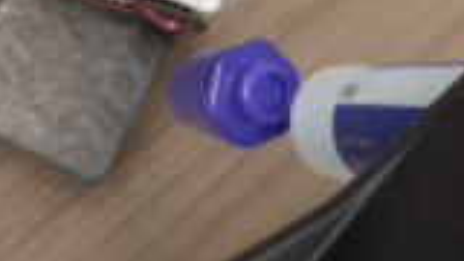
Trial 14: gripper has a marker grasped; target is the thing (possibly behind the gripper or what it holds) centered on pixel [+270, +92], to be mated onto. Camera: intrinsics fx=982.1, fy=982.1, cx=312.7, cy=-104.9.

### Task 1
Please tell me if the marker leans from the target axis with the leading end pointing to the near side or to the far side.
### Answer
far side

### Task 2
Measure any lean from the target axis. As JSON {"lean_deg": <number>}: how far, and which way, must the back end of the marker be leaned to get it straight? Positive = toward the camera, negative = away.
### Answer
{"lean_deg": -5.2}

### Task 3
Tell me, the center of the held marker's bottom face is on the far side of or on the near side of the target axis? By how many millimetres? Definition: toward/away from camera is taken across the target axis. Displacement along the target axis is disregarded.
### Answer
far side, 5.6 mm

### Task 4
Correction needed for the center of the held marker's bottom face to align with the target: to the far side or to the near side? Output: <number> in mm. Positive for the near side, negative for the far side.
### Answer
+5.6

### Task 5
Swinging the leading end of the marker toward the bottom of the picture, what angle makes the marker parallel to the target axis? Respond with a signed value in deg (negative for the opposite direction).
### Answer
-0.1

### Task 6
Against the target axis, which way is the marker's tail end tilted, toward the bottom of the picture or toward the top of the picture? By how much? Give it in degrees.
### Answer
up, 0.1°

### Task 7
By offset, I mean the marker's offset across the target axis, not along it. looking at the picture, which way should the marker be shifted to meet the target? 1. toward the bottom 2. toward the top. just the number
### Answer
2

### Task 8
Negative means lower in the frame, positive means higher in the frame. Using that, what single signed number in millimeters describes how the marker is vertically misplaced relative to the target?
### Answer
-4.1 mm

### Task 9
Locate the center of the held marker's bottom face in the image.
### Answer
(338, 120)

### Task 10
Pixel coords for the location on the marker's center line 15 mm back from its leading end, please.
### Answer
(381, 123)

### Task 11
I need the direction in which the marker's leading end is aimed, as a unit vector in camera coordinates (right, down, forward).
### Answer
[-0.41, 0.18, 0.89]

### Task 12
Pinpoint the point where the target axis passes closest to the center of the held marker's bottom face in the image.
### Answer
(309, 93)

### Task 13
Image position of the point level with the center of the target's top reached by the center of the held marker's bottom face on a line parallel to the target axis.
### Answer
(298, 118)
